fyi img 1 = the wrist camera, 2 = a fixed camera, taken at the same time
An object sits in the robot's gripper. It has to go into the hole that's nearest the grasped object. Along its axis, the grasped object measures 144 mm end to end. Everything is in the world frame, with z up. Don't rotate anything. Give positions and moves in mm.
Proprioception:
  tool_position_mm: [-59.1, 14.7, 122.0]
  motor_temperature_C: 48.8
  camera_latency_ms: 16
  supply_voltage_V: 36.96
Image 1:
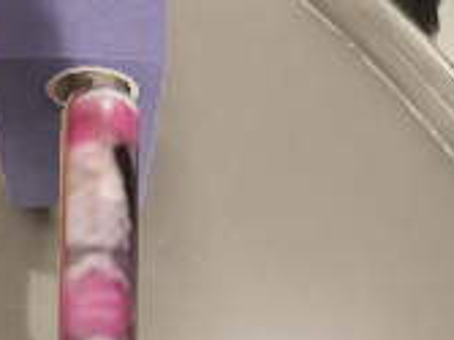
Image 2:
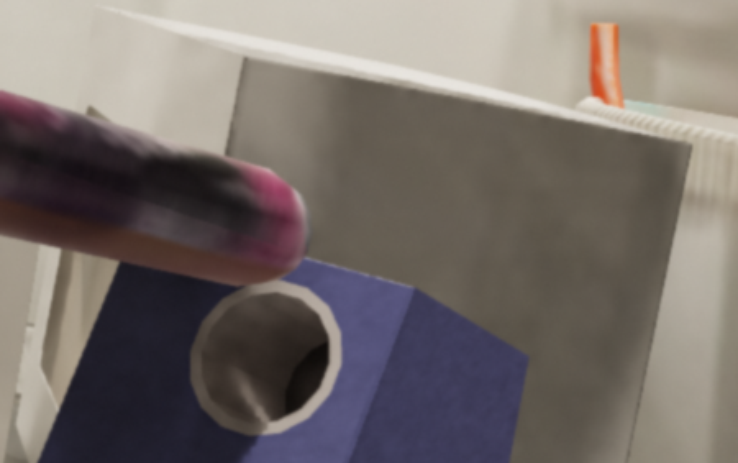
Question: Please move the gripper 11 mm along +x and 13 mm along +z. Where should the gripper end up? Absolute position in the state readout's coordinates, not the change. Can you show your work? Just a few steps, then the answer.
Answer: Now at [-59.1, 14.7, 122.0]
Move by [11.0, 0.0, 13.0]
x: -59.1 + 11.0 = -48.1
y: 14.7 + 0.0 = 14.7
z: 122.0 + 13.0 = 135.0
Answer: [-48.1, 14.7, 135.0]
